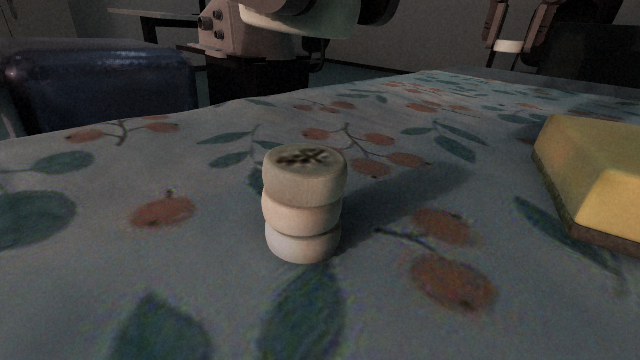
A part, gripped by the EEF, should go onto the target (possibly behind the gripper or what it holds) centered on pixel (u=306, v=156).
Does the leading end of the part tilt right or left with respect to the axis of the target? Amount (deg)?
3° left
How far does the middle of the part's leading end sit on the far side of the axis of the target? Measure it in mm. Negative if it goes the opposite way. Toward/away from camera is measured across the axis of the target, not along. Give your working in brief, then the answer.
Leading end at (297, 30), target at (306, 156)
Gap along the axis ≈ 32.3 mm
Pushed straight on, it lands at (292, 164)
Its miss has a component of 8.6 px closer to the camera
Scale that way ≈ 1.51 px/mm
Offset = 8.6 / 1.51 = 5.7 mm
Final answer: -5.7
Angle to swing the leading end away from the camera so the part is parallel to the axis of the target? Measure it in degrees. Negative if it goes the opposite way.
-3
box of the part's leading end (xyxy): [240, 20, 352, 40]
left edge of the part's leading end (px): (241, 21)
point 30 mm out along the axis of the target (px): (313, 41)
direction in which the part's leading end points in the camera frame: [-0.14, 0.85, 0.51]
